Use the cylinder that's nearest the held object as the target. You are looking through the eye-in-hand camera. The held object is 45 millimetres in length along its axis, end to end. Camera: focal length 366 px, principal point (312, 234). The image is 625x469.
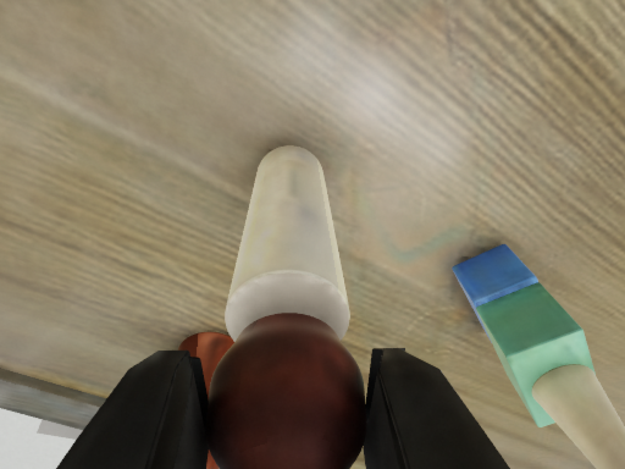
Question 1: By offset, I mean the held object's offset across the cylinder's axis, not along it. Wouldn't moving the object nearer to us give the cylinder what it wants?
Yes
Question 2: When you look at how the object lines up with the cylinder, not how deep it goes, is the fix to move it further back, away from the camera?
No
